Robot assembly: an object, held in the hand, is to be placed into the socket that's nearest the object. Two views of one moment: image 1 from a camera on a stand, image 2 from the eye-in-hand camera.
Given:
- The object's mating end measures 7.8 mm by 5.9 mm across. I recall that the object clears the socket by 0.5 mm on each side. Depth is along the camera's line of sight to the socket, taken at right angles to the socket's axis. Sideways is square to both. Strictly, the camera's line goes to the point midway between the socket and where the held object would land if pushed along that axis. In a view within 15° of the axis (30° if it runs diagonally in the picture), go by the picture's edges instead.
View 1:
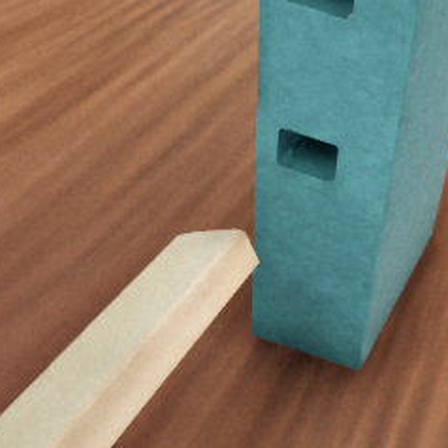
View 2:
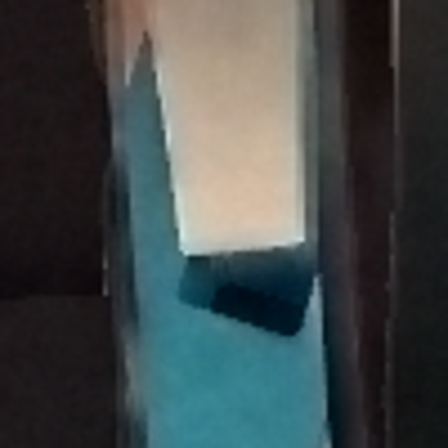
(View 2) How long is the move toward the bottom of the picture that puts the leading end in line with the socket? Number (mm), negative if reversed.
0
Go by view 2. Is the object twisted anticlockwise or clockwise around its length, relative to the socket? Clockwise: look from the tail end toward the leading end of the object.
anticlockwise
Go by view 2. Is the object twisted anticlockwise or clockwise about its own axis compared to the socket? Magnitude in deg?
21° anticlockwise
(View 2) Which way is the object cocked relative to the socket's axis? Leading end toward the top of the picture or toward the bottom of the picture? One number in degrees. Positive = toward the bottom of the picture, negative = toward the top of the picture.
2
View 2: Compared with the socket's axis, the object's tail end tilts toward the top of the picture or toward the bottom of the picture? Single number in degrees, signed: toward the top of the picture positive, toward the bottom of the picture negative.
2
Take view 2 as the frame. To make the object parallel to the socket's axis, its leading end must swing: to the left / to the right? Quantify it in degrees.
0°
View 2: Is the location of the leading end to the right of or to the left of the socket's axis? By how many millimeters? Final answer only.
0 mm
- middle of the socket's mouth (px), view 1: (307, 155)
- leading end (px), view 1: (225, 244)
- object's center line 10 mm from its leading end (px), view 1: (161, 315)
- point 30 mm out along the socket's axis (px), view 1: (143, 329)
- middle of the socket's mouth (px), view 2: (250, 272)
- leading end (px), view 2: (239, 209)
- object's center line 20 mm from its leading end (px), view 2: (227, 108)
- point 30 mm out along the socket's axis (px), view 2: (232, 160)
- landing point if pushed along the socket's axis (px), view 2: (248, 271)
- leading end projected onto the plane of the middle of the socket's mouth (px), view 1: (307, 155)
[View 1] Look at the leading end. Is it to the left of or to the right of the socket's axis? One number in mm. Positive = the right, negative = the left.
0
